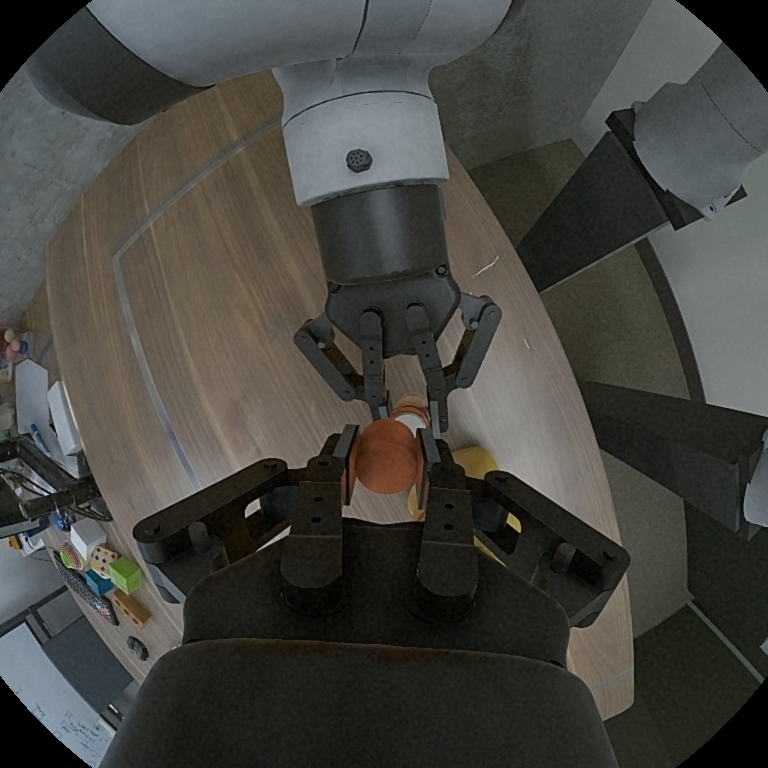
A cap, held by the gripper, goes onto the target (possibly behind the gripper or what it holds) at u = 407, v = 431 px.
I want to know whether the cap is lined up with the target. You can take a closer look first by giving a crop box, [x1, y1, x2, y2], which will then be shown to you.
[340, 370, 450, 480]
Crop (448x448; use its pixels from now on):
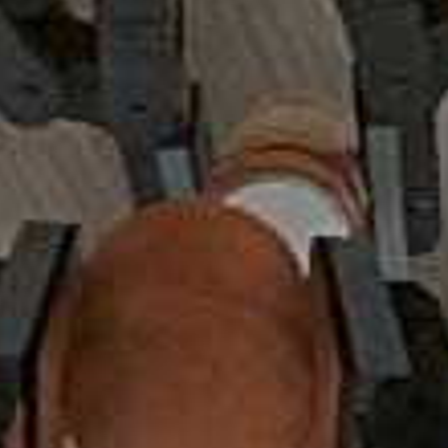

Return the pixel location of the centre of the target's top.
[273, 251]

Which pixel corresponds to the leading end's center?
[193, 304]

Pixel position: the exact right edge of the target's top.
[351, 253]

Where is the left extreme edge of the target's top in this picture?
[196, 249]

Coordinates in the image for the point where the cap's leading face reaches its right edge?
[307, 302]

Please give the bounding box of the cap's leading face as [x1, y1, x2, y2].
[80, 198, 307, 402]

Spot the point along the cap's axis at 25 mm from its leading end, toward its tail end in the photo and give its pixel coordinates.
[188, 407]

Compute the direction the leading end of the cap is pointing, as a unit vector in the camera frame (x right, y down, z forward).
[0.03, -0.26, 0.97]

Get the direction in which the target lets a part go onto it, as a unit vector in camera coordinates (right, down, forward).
[0.13, -0.09, 0.99]

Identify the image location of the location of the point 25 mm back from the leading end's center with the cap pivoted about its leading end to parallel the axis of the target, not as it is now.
[163, 368]

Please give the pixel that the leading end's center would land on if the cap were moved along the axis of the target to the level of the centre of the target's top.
[224, 237]

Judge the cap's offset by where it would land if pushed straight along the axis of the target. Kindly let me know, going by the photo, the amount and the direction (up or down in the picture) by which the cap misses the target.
Up, 2.1 mm

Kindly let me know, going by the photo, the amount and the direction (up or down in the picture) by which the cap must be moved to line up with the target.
Down, 2.1 mm

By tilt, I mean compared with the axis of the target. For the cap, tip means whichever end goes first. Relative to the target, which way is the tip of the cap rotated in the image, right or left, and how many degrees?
Left, 6 degrees

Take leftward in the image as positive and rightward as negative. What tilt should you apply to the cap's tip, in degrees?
-6°

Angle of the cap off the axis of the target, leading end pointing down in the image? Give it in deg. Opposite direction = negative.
-10

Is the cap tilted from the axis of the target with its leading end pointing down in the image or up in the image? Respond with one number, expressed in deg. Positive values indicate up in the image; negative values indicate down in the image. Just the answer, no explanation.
+10
